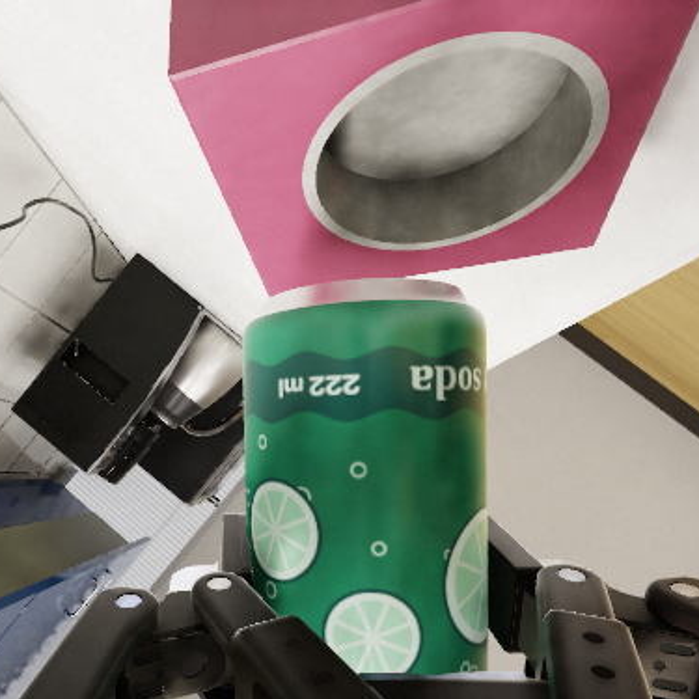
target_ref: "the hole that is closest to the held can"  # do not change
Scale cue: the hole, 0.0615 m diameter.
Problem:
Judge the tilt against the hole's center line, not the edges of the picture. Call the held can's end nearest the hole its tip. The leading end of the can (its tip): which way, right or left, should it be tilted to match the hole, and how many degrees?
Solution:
Left, 5°
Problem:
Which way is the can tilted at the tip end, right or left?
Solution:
Right
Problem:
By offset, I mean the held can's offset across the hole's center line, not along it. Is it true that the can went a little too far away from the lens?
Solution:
Yes
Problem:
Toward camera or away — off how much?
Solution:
7 mm away from the camera.
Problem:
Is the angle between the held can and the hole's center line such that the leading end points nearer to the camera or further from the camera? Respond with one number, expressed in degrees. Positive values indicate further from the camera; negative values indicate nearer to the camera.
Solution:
-18
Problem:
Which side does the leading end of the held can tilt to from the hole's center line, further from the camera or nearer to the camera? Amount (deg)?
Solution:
18° nearer
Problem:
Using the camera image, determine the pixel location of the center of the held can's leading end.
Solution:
[358, 300]
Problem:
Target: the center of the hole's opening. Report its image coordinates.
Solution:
[443, 165]
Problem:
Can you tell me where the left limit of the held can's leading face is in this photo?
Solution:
[263, 308]
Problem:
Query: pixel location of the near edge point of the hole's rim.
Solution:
[445, 55]
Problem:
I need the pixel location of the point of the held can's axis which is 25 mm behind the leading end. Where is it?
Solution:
[359, 400]
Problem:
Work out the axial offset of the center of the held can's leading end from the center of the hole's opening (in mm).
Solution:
29
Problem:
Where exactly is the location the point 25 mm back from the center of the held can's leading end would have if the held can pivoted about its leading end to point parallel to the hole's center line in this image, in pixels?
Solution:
[364, 393]
